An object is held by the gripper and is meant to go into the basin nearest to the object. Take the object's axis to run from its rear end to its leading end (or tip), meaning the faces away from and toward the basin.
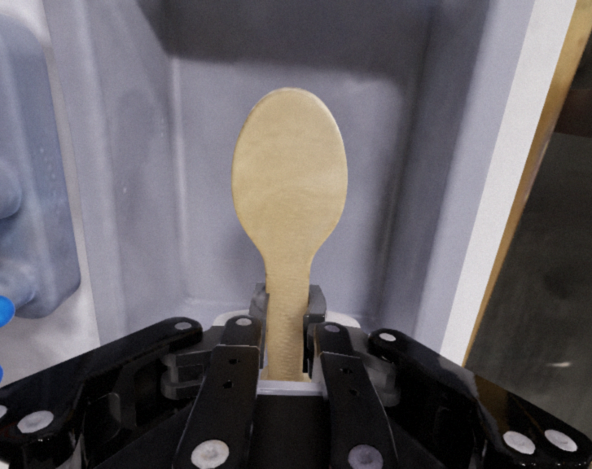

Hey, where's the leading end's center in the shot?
(291, 281)

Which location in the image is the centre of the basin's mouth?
(271, 204)

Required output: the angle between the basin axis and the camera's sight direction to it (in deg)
19

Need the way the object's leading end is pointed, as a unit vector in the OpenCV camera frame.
[-0.01, -0.54, 0.84]

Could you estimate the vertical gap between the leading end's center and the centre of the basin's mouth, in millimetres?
20

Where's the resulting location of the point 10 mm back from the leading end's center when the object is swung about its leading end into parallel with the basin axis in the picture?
(289, 293)

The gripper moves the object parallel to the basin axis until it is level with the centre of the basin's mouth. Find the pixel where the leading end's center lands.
(295, 261)

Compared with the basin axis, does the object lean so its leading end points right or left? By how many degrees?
6° left

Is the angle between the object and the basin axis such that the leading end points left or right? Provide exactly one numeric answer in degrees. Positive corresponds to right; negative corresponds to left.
-6

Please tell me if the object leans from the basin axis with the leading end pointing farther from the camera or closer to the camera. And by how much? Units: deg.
9° closer

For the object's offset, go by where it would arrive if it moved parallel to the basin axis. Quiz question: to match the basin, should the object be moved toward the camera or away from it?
Toward it
